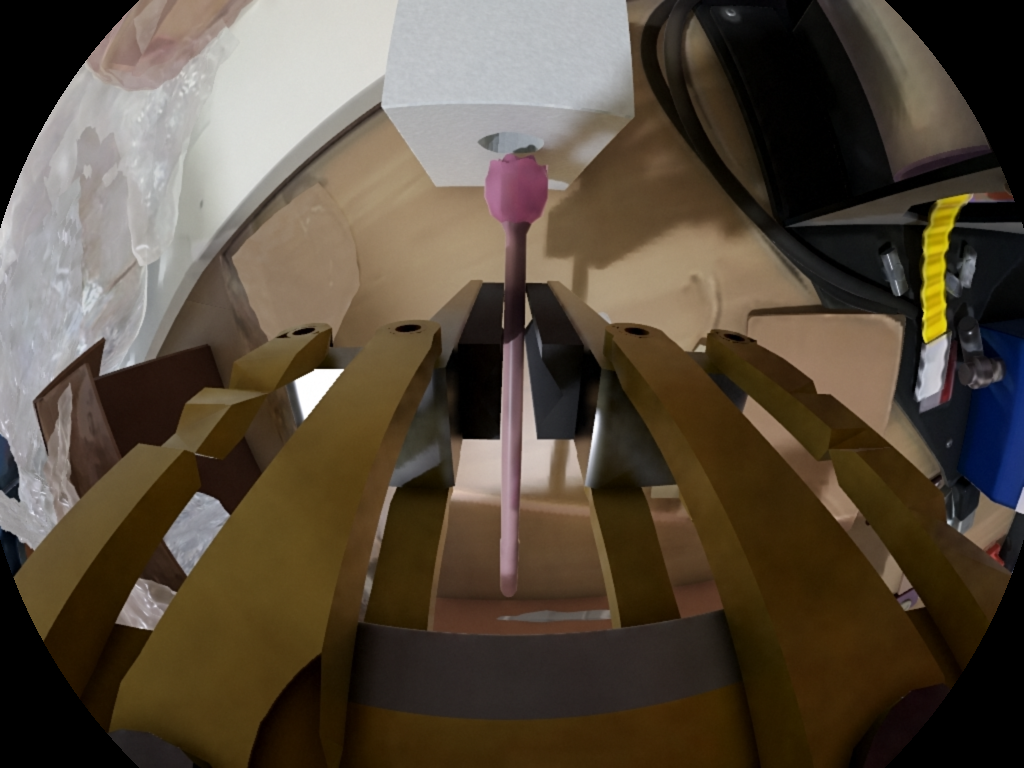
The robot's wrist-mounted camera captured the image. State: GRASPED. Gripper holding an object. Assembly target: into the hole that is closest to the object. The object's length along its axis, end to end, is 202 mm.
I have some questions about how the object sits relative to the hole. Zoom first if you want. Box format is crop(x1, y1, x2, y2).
crop(300, 80, 650, 430)
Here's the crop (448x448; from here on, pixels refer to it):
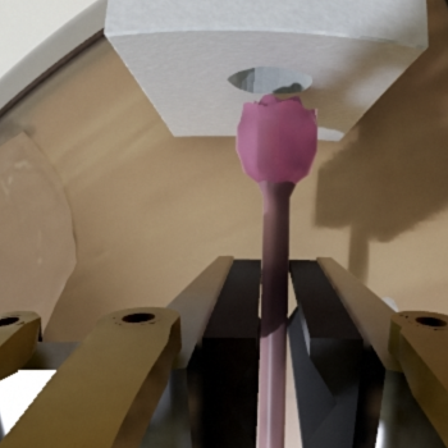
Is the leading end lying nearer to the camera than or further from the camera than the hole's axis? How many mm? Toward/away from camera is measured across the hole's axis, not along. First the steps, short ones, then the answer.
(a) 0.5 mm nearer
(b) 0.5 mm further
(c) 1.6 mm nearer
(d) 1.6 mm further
Leading end at (278, 99), hole at (270, 81)
Gap along the axis ≈ 4.4 mm
Pushed straight in, it lands at (279, 83)
Its miss has a component of 2.0 px further from the camera
Scale that way ≈ 1.29 px/mm
Offset = 2.0 / 1.29 = 1.6 mm
=> d
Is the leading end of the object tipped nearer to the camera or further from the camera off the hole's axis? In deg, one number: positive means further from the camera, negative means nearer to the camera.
-5
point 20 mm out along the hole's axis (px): (268, 155)
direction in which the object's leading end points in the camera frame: [0.02, -0.93, -0.38]
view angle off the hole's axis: 70°
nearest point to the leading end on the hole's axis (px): (270, 97)
